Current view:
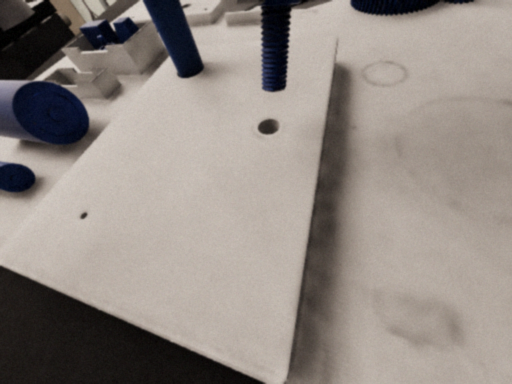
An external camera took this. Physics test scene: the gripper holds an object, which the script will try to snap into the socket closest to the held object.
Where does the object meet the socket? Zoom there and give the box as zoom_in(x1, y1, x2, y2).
zoom_in(180, 0, 380, 200)
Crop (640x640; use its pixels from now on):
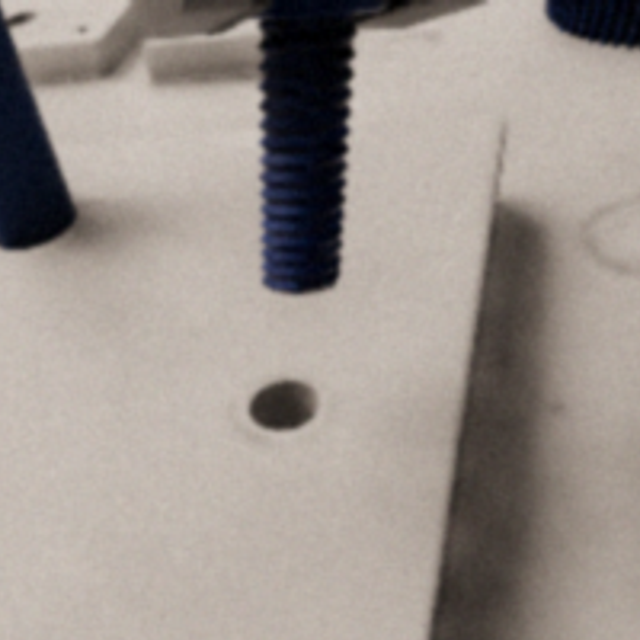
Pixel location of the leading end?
(300, 281)
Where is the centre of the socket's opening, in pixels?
(284, 404)
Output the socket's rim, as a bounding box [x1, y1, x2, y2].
[249, 380, 319, 429]
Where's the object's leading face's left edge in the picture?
(261, 283)
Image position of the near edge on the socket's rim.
(286, 429)
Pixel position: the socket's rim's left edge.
(249, 409)
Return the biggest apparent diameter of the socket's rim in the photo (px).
70 px
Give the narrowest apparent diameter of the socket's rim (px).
48 px
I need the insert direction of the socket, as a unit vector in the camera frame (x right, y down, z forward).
[0.16, 0.50, 0.85]
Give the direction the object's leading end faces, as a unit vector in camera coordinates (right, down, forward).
[0.04, 0.68, 0.73]
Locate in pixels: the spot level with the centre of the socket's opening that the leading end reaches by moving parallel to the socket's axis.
(310, 405)
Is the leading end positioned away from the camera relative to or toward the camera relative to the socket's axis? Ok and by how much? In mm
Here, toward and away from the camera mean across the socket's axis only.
Toward, 0.9 mm
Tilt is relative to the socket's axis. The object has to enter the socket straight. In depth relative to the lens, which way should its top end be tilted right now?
Toward the lens
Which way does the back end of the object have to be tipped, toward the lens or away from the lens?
Toward the lens
